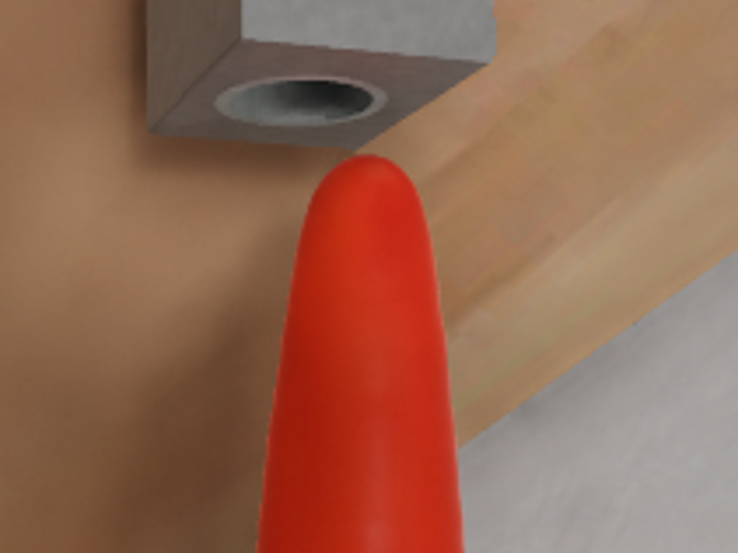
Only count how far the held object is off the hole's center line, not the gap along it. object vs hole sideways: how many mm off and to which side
8 mm, right
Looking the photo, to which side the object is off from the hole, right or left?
Right
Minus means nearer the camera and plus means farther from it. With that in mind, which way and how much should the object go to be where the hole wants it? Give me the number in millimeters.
+4 mm
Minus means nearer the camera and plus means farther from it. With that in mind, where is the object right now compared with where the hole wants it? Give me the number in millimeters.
-4 mm
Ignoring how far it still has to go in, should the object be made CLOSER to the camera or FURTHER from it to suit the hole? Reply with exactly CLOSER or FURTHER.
FURTHER
